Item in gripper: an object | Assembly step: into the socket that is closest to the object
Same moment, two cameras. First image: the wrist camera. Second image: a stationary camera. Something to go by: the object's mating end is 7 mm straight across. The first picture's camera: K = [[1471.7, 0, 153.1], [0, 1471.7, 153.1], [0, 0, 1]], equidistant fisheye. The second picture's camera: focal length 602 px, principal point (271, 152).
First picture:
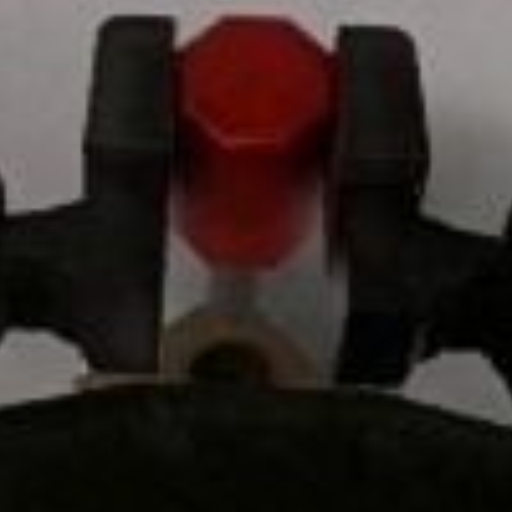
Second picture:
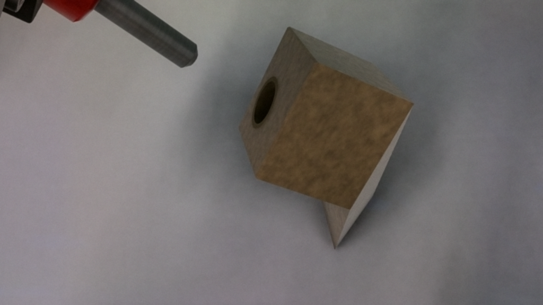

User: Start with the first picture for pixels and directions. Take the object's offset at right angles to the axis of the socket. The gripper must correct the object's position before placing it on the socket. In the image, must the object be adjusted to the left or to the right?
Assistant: To the left
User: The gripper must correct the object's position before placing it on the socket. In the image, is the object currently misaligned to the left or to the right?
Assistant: To the right
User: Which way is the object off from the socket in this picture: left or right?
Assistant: right
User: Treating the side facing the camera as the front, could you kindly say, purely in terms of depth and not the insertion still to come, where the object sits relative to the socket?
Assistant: In front of it
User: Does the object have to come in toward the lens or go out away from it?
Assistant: out
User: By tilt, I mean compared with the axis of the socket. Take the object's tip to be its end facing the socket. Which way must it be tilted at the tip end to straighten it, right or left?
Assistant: right
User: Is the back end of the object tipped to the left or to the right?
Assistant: right
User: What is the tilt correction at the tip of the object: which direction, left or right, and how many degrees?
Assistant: Right, 4°
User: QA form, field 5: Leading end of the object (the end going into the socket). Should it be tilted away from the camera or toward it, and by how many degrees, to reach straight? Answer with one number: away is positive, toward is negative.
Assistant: -15°
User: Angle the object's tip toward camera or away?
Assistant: toward
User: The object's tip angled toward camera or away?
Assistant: away
